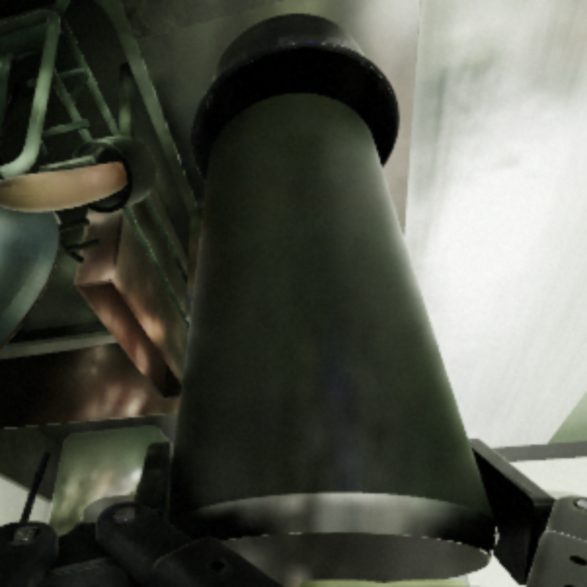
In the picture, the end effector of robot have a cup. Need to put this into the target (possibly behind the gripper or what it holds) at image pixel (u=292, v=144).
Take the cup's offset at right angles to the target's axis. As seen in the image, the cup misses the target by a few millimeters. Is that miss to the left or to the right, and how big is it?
To the left, 2.2 mm

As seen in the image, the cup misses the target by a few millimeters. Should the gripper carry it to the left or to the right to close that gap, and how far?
To the right, 2.2 mm

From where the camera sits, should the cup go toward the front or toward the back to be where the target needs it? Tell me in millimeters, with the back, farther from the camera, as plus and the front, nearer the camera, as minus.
-9.0 mm
